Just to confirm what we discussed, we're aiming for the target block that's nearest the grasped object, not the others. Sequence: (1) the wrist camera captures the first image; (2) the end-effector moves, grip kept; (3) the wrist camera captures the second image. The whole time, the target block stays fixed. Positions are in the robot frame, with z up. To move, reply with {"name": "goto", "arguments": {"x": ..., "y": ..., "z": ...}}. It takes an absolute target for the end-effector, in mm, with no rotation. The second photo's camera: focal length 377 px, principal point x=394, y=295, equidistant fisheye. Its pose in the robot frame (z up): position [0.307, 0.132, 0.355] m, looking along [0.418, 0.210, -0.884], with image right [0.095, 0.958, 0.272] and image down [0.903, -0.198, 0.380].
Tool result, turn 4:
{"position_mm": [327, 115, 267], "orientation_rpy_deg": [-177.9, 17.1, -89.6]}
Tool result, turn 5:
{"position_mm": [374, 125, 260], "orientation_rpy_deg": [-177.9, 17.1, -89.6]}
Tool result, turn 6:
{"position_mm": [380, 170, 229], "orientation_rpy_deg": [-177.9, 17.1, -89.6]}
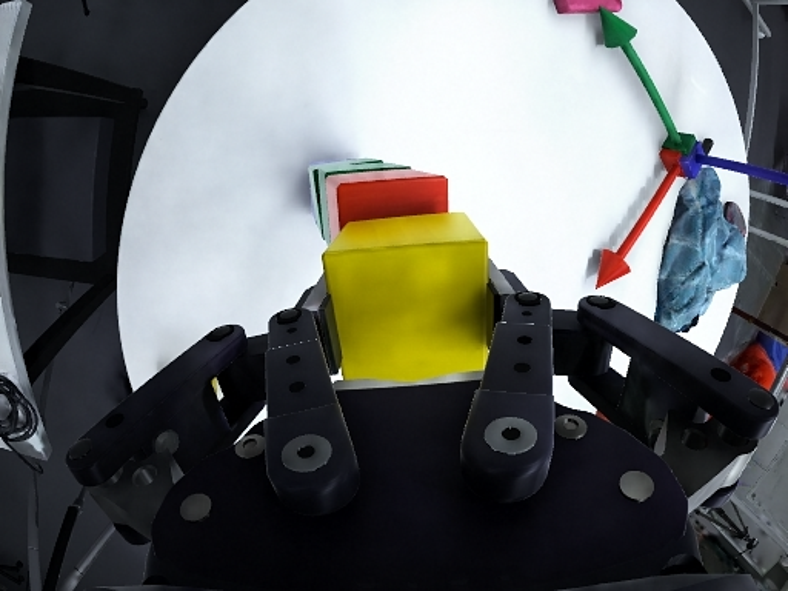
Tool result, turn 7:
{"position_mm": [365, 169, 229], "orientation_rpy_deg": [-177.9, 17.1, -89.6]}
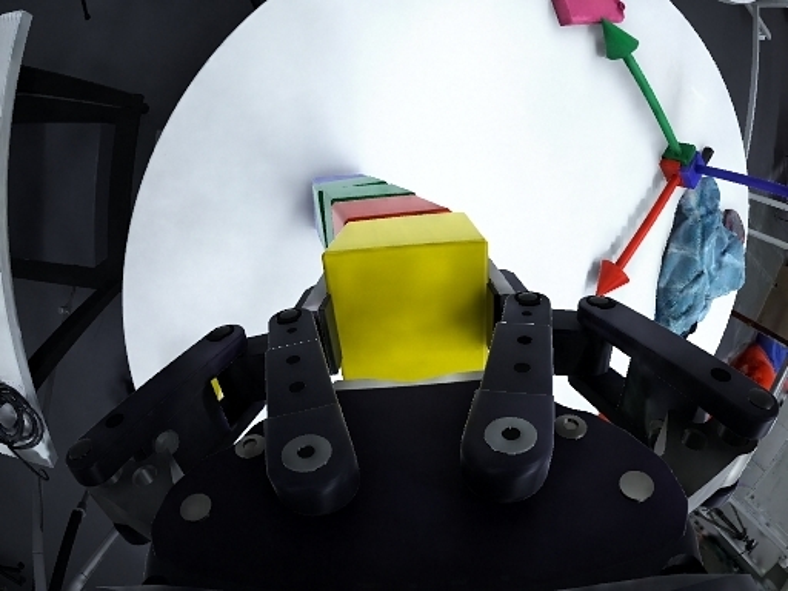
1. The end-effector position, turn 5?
[374, 125, 260]
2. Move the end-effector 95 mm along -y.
{"name": "goto", "arguments": {"x": 365, "y": 74, "z": 229}}
